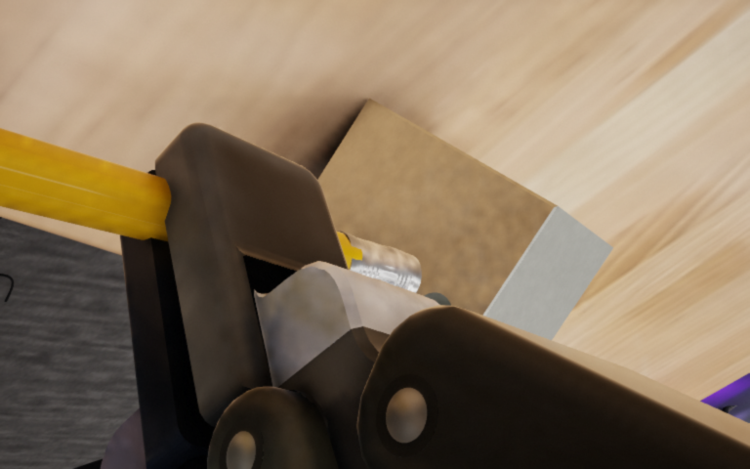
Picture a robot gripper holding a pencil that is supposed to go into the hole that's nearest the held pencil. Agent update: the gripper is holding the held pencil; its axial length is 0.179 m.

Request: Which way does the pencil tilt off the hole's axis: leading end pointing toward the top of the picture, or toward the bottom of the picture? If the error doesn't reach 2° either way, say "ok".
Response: up
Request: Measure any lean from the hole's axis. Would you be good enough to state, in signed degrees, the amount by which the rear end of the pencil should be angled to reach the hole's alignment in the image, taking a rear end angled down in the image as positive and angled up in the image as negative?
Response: -7.1°
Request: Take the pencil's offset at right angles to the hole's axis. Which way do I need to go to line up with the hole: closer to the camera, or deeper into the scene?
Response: Deeper into the scene.
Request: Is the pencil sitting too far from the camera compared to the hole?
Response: No
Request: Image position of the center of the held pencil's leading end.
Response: (403, 278)
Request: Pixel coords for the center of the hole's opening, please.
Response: (430, 317)
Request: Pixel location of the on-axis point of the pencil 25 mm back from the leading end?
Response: (284, 245)
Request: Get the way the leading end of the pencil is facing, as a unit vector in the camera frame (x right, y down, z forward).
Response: [0.66, 0.21, 0.73]
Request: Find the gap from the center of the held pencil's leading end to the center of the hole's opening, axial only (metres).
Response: 0.0346 m
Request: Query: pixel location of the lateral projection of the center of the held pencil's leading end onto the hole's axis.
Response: (313, 264)
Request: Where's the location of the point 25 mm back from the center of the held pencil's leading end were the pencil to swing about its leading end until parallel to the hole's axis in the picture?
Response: (291, 223)
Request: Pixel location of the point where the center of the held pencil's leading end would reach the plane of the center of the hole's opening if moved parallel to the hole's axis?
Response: (516, 333)
